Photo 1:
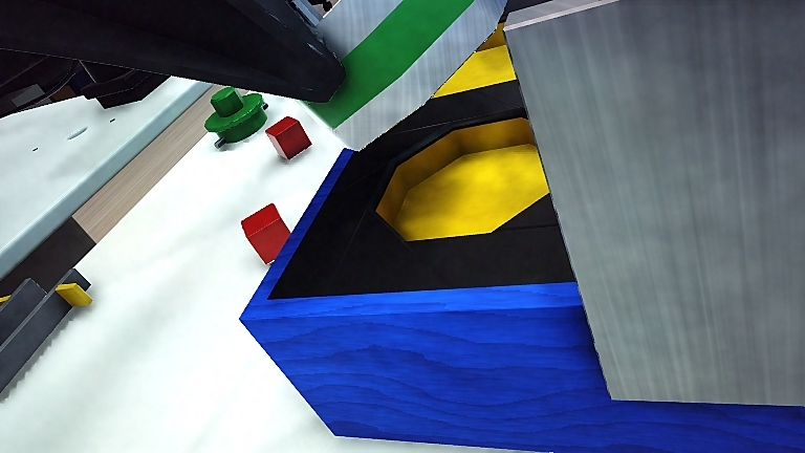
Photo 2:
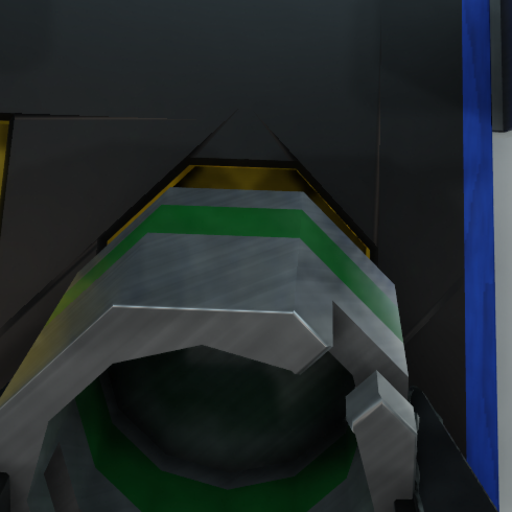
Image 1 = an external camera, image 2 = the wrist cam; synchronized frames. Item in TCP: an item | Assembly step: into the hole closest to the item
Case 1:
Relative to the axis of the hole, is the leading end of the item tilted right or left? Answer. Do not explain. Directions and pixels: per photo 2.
Right
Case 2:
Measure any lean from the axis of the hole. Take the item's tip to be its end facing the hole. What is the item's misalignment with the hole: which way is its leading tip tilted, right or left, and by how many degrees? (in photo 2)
Right, 2.2 degrees
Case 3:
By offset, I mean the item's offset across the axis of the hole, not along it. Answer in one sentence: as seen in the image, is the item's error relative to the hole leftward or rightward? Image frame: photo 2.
Its error is rightward.
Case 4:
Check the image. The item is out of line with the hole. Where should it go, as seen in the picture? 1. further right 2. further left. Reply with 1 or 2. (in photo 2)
2
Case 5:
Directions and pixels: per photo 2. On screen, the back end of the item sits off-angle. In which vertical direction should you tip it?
Up
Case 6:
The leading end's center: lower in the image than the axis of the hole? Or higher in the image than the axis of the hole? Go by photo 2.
Lower
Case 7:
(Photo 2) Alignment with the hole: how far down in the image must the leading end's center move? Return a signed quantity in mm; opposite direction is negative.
-1
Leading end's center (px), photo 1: (421,75)
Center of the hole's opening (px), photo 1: (467,167)
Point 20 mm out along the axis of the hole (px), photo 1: (437,89)
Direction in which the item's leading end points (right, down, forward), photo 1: [0.67, 0.66, 0.33]
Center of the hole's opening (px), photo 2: (233,305)
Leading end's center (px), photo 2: (234,338)
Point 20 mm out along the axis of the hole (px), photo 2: (222,323)
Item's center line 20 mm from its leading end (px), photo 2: (214,439)
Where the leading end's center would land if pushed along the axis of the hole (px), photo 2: (245,313)
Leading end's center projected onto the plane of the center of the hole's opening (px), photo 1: (460,173)
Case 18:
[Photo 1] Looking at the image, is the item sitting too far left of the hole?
Yes
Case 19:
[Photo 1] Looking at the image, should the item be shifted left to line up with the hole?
No
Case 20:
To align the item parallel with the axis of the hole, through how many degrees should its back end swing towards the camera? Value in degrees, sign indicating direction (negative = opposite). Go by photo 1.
10.5
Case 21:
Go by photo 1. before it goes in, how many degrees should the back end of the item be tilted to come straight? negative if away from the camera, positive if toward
+10.5°
